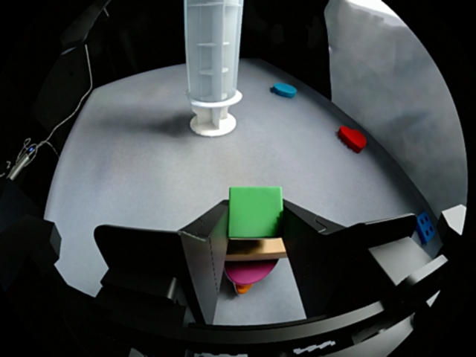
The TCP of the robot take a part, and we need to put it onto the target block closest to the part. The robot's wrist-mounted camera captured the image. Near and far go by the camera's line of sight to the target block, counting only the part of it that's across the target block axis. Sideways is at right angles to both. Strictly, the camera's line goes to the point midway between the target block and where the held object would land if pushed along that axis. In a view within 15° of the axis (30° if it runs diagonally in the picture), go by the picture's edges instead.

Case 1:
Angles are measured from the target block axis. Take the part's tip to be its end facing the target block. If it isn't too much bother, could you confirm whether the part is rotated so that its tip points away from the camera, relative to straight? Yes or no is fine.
Yes
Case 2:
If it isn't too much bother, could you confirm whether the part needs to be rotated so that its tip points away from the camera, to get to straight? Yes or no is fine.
No
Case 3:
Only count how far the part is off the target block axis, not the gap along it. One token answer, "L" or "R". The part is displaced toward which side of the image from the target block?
L
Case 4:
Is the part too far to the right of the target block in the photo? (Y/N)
N
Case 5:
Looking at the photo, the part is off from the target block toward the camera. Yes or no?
No
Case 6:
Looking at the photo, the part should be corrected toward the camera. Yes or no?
Yes
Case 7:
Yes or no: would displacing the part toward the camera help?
Yes
